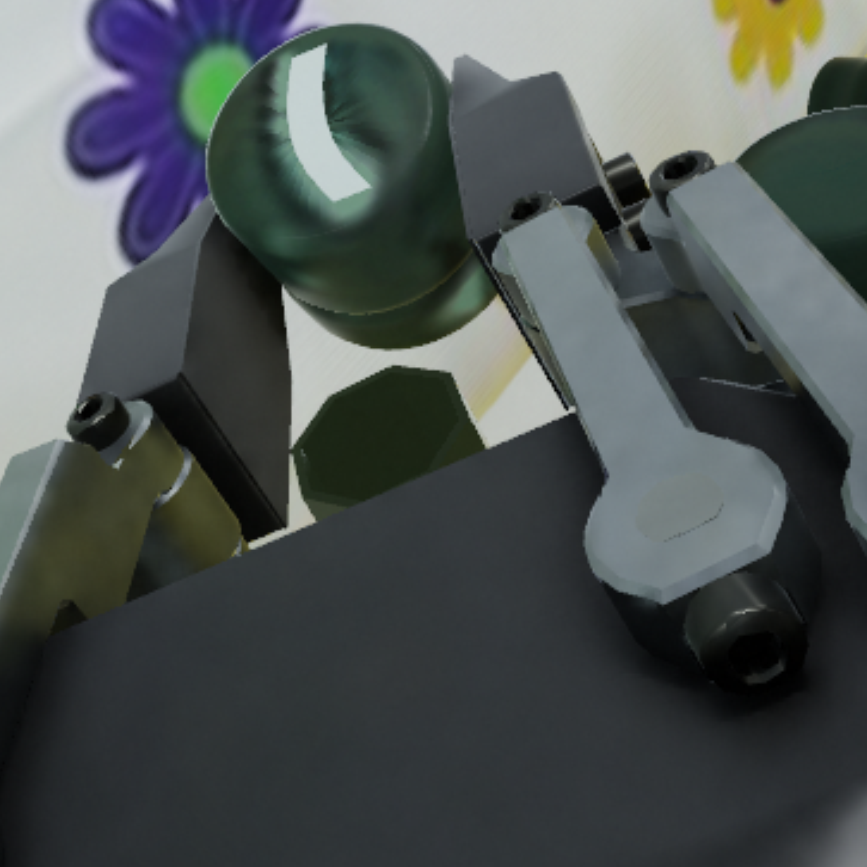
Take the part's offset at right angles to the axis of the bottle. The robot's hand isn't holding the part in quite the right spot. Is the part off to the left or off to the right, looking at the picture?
It's off to the right.
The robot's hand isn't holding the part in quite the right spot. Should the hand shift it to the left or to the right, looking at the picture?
It should shift it to the left.
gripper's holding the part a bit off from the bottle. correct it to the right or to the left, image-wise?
to the left
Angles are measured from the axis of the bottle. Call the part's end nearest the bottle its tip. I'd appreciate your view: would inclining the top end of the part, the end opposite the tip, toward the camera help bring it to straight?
No
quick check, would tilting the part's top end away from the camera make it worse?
no
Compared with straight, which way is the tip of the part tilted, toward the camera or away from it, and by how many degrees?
Away from the camera, 22°
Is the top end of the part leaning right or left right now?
Left
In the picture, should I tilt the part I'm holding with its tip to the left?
Yes
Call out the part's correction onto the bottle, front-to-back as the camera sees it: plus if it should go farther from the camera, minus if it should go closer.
-0.8 mm
